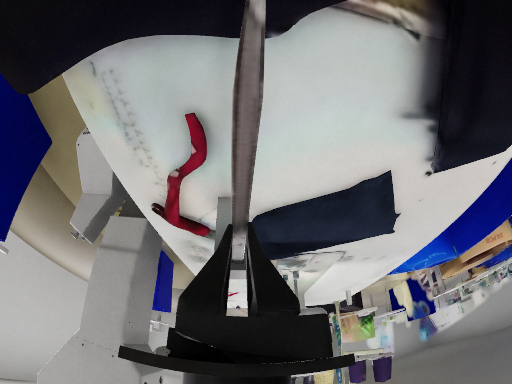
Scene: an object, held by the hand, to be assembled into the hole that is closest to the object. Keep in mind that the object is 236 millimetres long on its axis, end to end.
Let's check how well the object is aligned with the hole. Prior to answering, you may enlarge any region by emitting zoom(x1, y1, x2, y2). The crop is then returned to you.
zoom(190, 230, 290, 330)
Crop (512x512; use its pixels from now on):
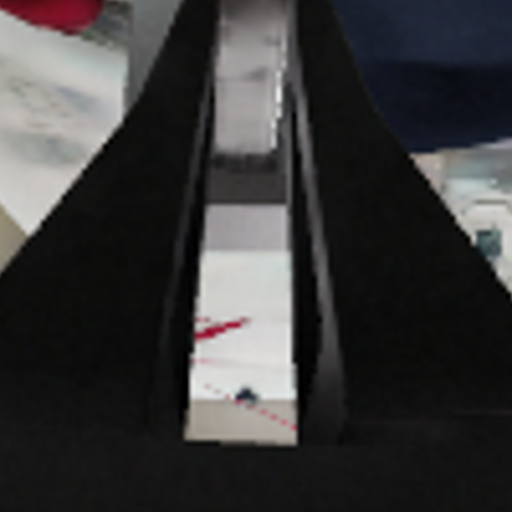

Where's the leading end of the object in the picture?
x=245, y=148

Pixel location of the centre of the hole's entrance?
x=245, y=163

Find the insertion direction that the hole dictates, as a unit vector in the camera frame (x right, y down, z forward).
[-0.07, 0.61, 0.79]

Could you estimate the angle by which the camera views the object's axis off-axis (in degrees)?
19

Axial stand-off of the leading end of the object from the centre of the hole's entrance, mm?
Unclear from this far: roughly 0 to 17 mm. A closer look would settle it.

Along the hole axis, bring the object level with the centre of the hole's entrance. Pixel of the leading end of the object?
x=245, y=153

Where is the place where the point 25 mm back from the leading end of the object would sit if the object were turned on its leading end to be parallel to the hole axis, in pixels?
x=245, y=100

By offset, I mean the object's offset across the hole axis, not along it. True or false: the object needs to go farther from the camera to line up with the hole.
False

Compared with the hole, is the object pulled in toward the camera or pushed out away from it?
Pushed out
